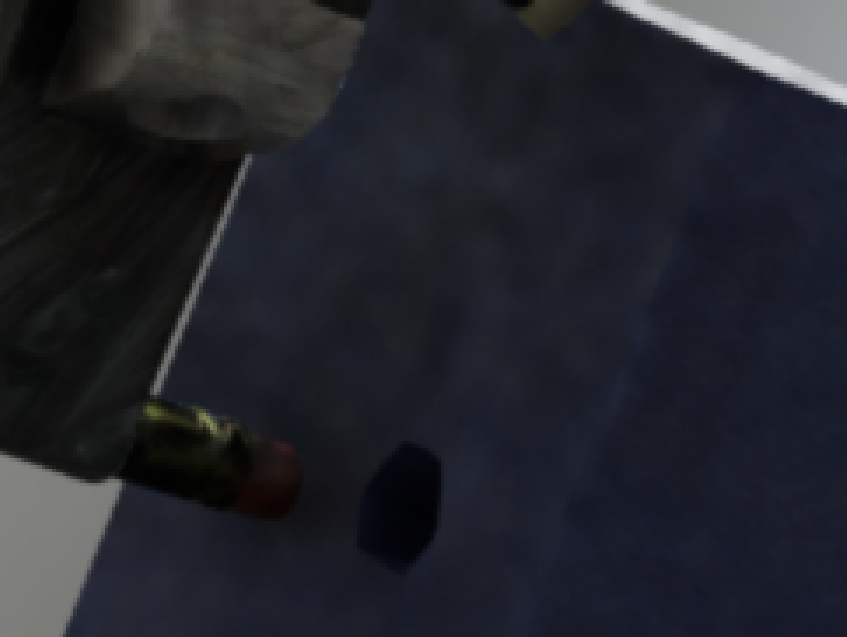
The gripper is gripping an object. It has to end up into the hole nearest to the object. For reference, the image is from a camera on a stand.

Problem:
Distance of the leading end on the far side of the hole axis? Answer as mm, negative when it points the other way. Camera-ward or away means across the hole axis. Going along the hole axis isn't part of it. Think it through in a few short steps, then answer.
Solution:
Leading end at (282, 486), hole at (399, 513)
Gap along the axis ≈ 2.9 mm
Pushed straight in, it lands at (313, 496)
Its miss has a component of 86.7 px away from the camera
Scale that way ≈ 7.58 px/mm
Offset = 86.7 / 7.58 = 11.4 mm
Answer: 11.4
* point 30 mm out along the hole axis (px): (66, 410)
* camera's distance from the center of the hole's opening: 41.0 cm
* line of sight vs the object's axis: 57°
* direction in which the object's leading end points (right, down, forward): [0.79, 0.20, 0.58]
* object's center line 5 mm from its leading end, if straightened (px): (229, 470)
